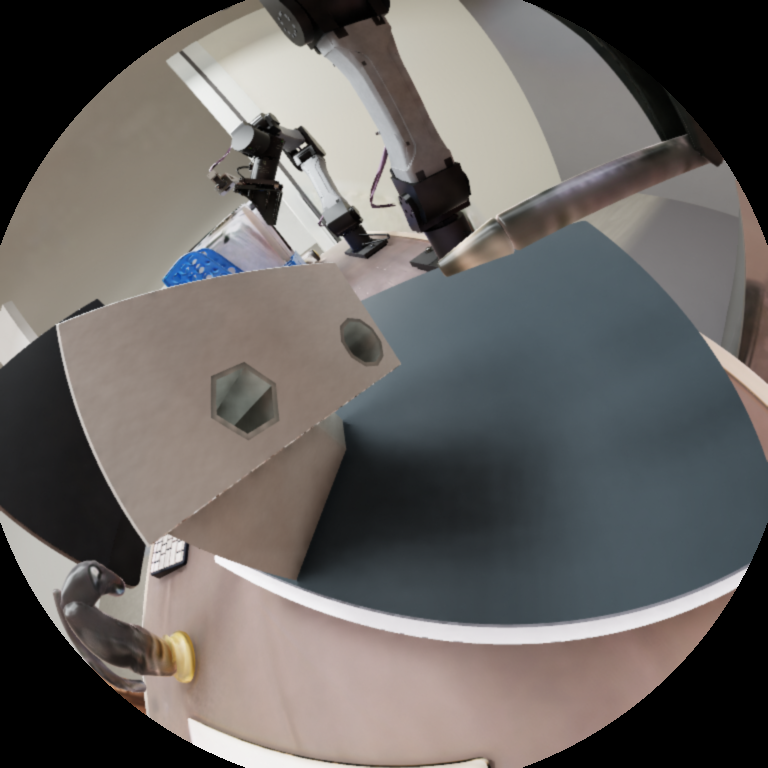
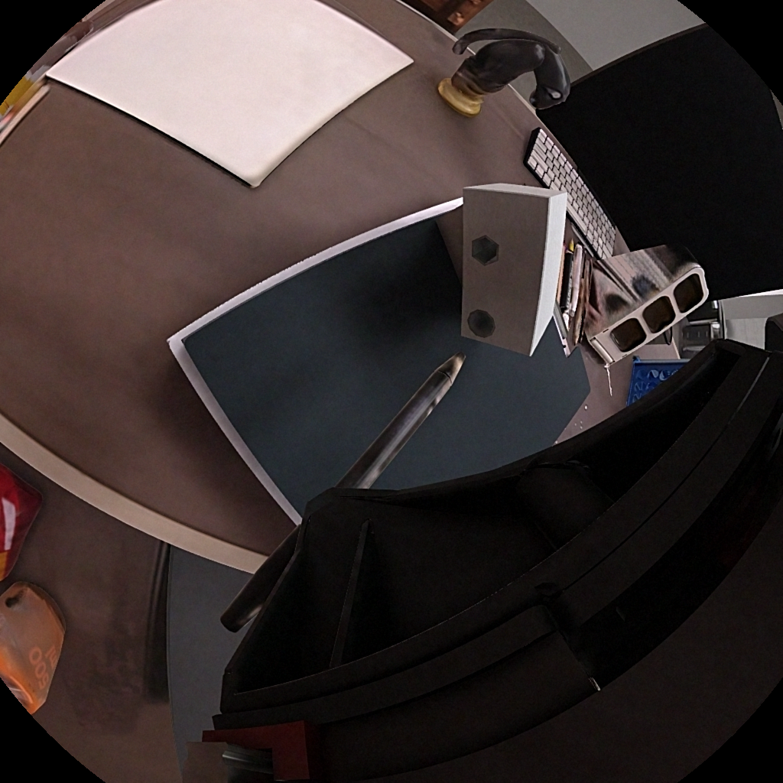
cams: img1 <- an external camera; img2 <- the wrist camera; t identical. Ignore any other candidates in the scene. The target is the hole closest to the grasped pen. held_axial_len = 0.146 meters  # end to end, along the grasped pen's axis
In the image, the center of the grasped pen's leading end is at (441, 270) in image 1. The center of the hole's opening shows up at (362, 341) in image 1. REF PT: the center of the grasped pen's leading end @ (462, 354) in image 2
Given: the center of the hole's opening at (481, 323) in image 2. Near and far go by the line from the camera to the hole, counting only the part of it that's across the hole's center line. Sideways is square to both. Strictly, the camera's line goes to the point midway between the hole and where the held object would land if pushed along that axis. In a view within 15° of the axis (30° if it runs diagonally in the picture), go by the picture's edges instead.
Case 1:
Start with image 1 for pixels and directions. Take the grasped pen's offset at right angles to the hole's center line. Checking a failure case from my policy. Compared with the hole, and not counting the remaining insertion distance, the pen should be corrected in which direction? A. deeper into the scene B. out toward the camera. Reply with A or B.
B

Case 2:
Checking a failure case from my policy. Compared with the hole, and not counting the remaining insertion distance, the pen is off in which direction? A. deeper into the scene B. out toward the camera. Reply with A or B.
A

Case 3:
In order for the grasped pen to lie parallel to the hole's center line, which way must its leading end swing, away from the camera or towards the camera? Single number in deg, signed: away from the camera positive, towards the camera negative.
9.2

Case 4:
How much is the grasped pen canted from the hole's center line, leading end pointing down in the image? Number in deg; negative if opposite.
-4.7

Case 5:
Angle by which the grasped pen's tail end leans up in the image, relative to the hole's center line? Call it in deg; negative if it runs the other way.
-4.7
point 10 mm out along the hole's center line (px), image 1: (386, 323)
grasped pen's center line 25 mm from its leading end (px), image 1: (530, 220)
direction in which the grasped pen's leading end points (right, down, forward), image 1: [-0.78, 0.40, 0.47]
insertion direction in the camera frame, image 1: [-0.68, 0.39, 0.62]
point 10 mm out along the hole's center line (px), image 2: (473, 331)
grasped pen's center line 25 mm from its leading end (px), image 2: (433, 390)
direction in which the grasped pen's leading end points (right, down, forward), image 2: [0.60, -0.65, 0.46]
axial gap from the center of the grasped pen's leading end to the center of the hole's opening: 30 mm
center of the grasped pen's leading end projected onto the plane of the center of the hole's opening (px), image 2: (486, 328)
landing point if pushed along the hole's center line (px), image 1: (360, 331)
